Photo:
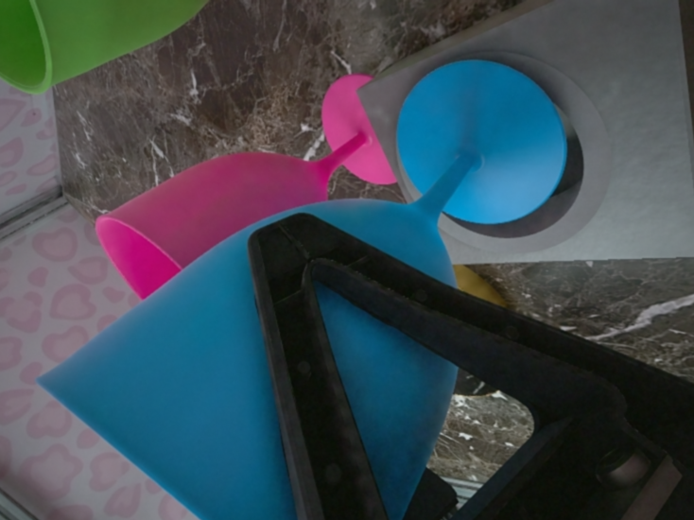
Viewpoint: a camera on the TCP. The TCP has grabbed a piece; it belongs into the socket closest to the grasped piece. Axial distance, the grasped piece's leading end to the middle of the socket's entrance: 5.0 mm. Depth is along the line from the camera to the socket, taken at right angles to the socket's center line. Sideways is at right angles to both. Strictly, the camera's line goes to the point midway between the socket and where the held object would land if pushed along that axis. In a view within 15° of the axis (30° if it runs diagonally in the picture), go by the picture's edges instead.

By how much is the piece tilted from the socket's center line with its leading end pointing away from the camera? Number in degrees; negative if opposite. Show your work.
If it were straight, the piece would be seen about 34° from end-on
It's seen about 34° from end-on
Its back end leans 34 - 34 = 0°
=> 0
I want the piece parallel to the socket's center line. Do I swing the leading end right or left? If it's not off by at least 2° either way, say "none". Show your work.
Leading end at (474, 150)
50 mm back along its center line: (423, 212)
If it were straight, that would be at (420, 211)
The difference has a component of 3.4 px right
At about 2.68 px/mm, that's 3.4 / 2.68 = 1.3 mm
Its back end leans asin(1.3 / 50) = 1° that way, so its leading end points left
=> none
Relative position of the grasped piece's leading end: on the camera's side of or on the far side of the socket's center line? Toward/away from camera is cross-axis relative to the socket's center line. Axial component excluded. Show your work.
Leading end at (474, 150), socket at (488, 167)
Gap along the axis ≈ 5.0 mm
Pushed straight in, it lands at (478, 145)
Its miss has a component of 10.6 px towards the camera
Scale that way ≈ 1.98 px/mm
Offset = 10.6 / 1.98 = 5.4 mm
=> camera's side
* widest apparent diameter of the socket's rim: 175 px
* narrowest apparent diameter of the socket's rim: 155 px
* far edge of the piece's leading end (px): (433, 202)
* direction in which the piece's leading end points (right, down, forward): [0.53, -0.63, 0.57]
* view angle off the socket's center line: 35°
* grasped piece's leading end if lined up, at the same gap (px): (484, 172)
